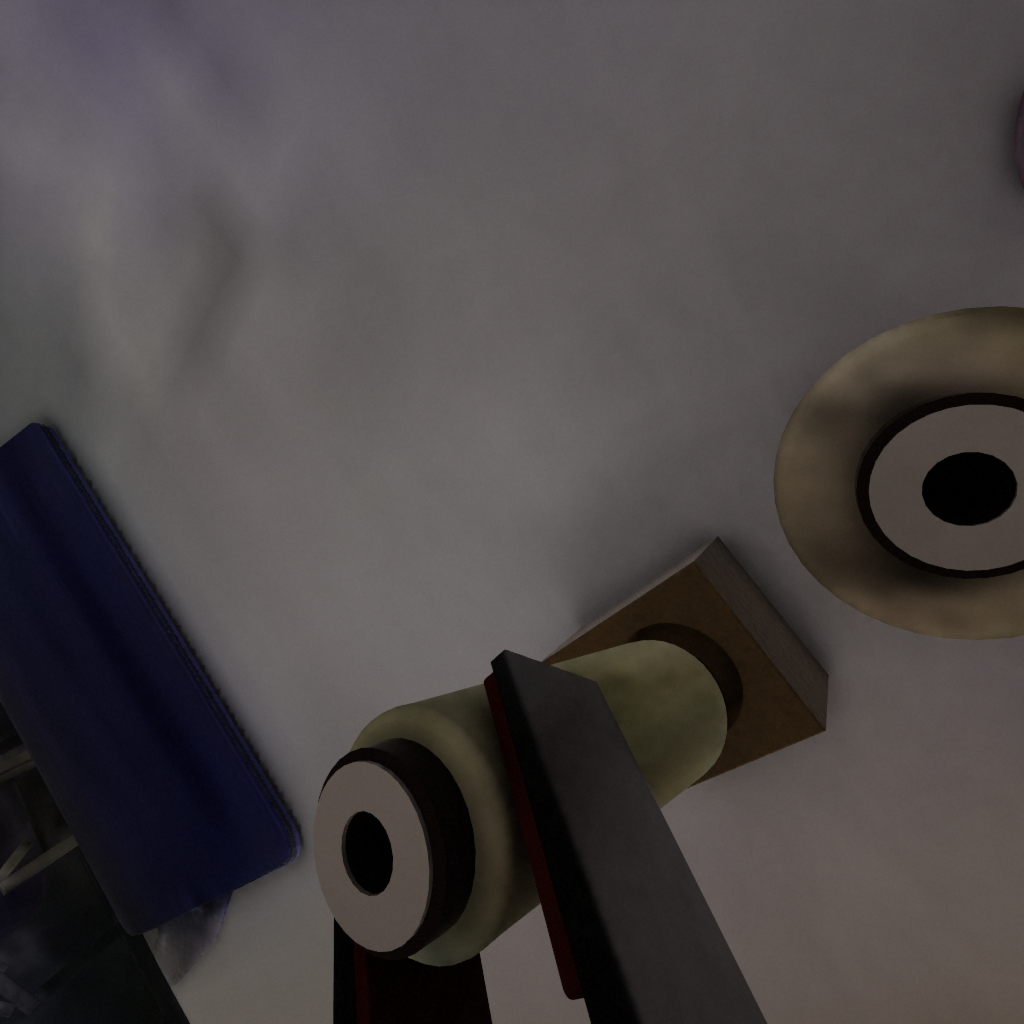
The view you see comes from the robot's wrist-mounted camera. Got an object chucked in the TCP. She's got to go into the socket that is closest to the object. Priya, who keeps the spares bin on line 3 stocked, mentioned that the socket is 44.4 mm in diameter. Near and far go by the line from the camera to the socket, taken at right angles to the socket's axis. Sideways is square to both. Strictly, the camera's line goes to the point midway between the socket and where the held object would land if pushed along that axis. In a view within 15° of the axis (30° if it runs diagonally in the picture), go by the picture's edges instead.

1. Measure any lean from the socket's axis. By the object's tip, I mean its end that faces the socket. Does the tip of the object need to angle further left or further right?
Further left

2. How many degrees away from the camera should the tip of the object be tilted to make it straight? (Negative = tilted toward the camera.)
-12°

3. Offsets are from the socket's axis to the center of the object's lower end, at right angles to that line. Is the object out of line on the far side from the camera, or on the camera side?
On the camera side, 4.0 mm.
